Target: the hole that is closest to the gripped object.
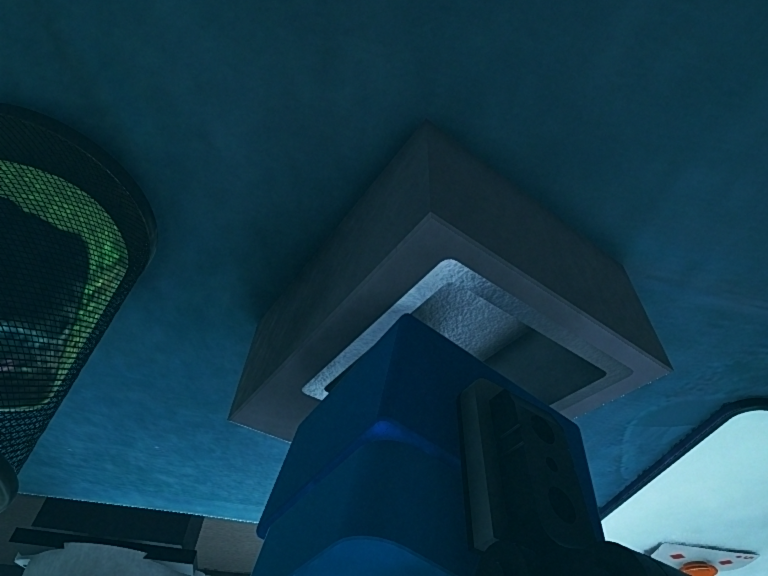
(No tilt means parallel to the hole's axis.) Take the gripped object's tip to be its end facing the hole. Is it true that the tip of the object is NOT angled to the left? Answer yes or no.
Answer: yes

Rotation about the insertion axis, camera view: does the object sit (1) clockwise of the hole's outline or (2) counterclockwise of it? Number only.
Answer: 2

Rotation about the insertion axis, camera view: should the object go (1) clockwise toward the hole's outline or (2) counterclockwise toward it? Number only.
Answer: 1

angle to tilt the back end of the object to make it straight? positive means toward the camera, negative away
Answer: -12°

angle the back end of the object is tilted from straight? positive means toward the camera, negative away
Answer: +12°
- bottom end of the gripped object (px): (429, 424)
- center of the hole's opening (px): (459, 382)
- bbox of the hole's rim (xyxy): [321, 279, 609, 449]
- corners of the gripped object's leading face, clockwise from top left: (406, 307), (581, 424), (446, 509), (298, 424)
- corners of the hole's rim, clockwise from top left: (321, 389), (450, 279), (609, 374), (465, 449)
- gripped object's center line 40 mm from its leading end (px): (414, 553)
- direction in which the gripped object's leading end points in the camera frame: [0.17, -0.54, 0.83]
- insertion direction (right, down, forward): [0.04, -0.70, 0.71]
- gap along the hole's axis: 15.6 mm
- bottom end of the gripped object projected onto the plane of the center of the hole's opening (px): (428, 382)
